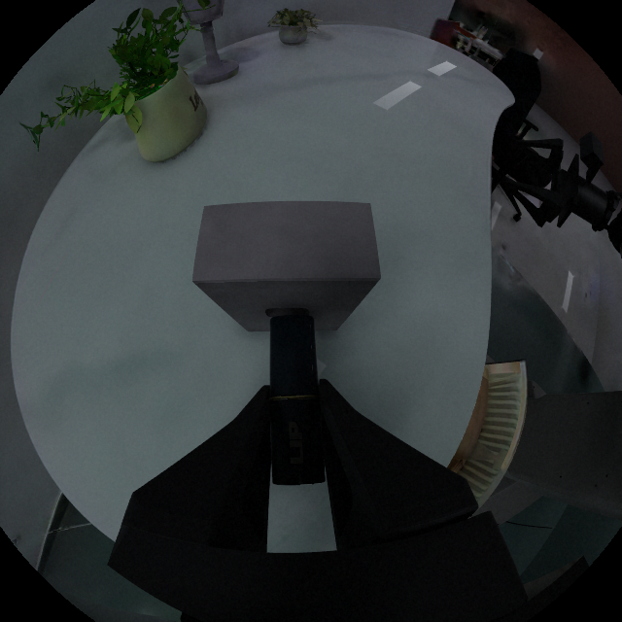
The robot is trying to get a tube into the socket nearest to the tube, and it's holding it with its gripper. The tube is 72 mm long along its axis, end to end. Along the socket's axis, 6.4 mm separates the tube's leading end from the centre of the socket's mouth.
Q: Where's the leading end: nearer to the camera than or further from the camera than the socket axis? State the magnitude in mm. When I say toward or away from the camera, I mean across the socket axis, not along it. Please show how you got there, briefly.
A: Leading end at [292, 323], socket at [287, 312]
Gap along the axis ≈ 6.4 mm
Pushed straight in, it lands at [292, 310]
Its miss has a component of 2.3 px nearer to the camera
Scale that way ≈ 0.48 px/mm
Offset = 2.3 / 0.48 = 4.8 mm
Answer: Nearer, 4.8 mm

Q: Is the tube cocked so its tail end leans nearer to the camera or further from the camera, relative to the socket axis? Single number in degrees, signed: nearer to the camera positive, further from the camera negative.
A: 15

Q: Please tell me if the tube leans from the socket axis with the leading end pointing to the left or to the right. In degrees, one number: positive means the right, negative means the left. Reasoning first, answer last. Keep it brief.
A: Leading end at [292, 323]
50 mm back along its center line: [296, 430]
If it were straight, that would be at [294, 428]
The difference has a component of 1.4 px to the right
At about 2.27 px/mm, that's 1.4 / 2.27 = 0.6 mm
Its tail end leans asin(0.6 / 50) = 1° that way, so its leading end points to the left
Answer: -1

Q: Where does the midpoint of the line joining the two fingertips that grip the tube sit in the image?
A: [294, 393]

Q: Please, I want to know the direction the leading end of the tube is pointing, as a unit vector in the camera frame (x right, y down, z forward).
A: [-0.06, -0.87, 0.48]

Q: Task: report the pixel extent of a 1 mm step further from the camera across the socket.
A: 0.5

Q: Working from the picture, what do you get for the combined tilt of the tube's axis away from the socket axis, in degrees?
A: 15°
